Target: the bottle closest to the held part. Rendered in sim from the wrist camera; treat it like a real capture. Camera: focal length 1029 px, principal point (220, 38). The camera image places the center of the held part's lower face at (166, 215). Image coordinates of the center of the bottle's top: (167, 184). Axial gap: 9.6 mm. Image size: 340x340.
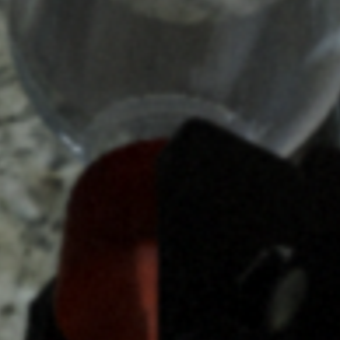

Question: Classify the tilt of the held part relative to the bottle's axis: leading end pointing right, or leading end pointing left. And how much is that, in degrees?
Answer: Left, 2°

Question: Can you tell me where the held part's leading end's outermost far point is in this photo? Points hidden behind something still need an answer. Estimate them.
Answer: (159, 285)

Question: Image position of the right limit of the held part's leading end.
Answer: (265, 222)

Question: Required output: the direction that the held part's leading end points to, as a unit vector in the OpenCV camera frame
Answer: [-0.01, -0.55, 0.84]

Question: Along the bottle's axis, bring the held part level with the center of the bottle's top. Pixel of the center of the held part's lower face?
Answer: (170, 174)
